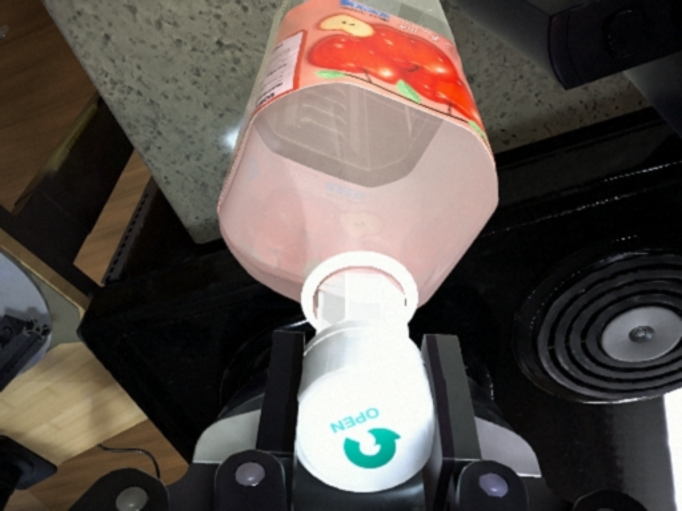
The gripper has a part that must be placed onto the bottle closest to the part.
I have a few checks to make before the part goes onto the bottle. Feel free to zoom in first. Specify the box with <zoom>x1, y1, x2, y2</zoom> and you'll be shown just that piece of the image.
<zoom>210, 191, 530, 511</zoom>
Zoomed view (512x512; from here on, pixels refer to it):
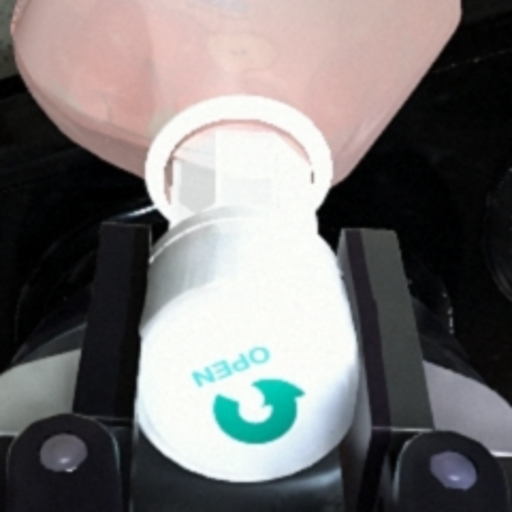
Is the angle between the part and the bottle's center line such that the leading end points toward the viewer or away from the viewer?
away
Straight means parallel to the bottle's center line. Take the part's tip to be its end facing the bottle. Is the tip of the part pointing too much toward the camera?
No
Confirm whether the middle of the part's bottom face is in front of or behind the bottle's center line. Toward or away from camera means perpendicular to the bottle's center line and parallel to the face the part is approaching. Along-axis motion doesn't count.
in front
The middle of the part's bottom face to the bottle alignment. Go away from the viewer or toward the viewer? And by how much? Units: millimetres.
away, 5 mm
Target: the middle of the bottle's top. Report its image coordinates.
[241, 257]
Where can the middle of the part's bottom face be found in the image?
[241, 301]
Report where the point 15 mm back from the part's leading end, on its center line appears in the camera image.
[246, 358]
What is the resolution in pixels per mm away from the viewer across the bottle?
4.4
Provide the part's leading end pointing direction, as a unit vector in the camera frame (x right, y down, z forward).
[-0.01, -0.33, 0.94]
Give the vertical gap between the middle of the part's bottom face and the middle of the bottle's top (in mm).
14 mm
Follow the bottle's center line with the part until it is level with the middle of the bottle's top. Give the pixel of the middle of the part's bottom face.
[240, 233]
